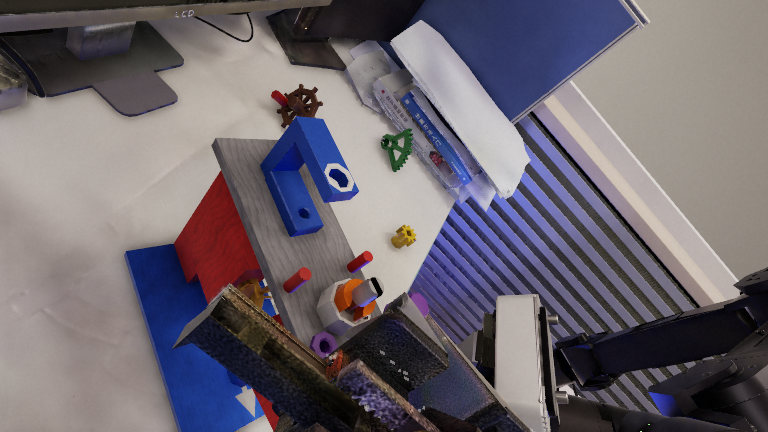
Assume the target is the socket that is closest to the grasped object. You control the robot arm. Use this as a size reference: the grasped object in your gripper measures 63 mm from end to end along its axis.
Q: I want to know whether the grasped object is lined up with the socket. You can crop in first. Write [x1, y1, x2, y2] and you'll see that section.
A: [270, 290, 370, 390]
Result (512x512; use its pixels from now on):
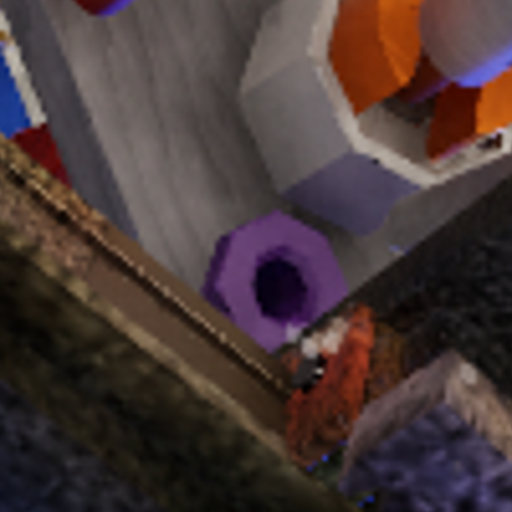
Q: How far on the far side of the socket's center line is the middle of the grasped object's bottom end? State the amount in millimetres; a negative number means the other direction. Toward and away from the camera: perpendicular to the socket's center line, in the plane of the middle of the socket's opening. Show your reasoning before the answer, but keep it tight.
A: Leading end at (394, 233), socket at (285, 286)
Gap along the axis ≈ 21.1 mm
Pushed straight in, it lands at (301, 284)
Its miss has a component of 15.6 px farther from the camera
Scale that way ≈ 6.69 px/mm
Offset = 15.6 / 6.69 = 2.3 mm
=> 2.3
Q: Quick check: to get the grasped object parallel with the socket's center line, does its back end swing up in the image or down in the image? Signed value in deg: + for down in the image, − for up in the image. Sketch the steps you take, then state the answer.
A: Leading end at (394, 233)
10 mm back along its center line: (445, 212)
If it were straight, that would be at (442, 207)
The difference has a component of 5.9 px down in the image
At about 8.74 px/mm, that's 5.9 / 8.74 = 0.7 mm
Its back end leans asin(0.7 / 10) = 4° that way, so its leading end points up in the image
=> -4
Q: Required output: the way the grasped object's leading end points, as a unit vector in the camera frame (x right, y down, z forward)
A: [-0.66, 0.43, 0.62]
